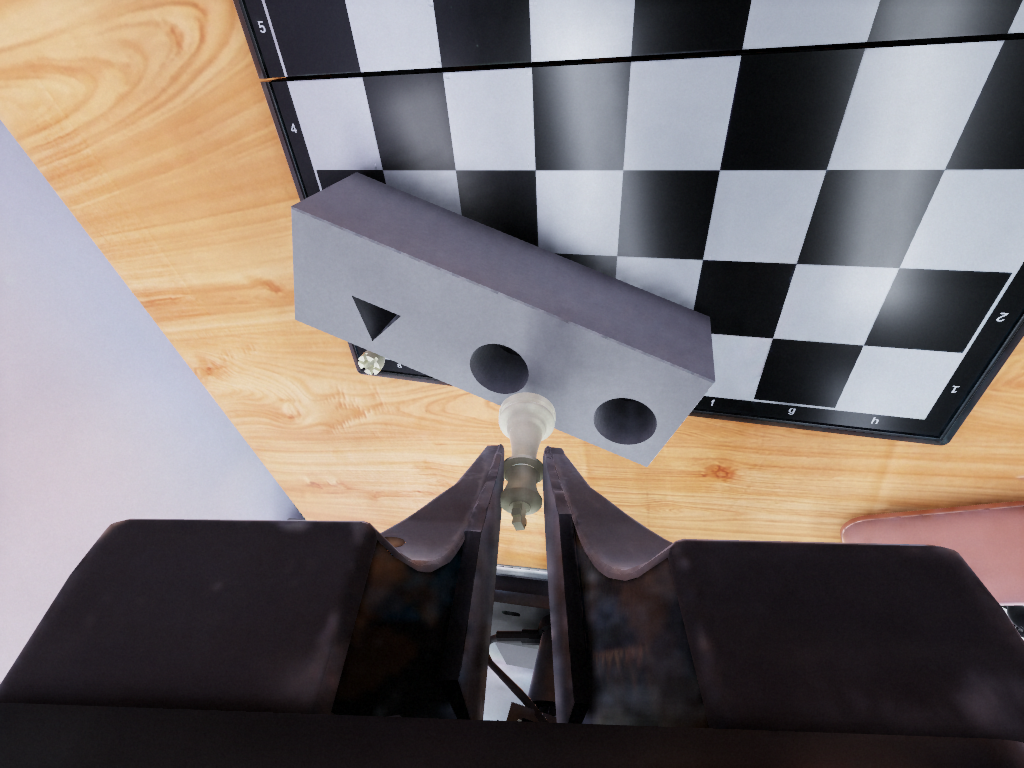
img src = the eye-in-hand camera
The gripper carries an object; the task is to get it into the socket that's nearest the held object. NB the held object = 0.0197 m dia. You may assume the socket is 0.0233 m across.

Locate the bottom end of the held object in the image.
(527, 413)

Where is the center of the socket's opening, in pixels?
(498, 369)

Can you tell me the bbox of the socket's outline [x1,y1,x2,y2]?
[470, 344, 528, 393]

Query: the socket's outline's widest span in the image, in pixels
61 px

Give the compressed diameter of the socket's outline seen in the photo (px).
46 px

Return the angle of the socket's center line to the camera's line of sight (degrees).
41°

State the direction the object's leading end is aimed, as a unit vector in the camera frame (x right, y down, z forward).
[0.08, -0.63, 0.77]

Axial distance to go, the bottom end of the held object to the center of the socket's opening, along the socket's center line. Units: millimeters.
17.4 mm

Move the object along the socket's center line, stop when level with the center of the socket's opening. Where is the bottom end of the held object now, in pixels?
(538, 383)

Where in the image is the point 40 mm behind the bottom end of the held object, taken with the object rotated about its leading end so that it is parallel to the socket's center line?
(493, 503)

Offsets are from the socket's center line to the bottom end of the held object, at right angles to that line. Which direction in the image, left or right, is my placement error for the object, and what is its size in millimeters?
Right, 15.9 mm

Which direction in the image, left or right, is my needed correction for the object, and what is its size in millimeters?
Left, 15.9 mm

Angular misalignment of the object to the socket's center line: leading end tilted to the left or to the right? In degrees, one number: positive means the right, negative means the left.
-11
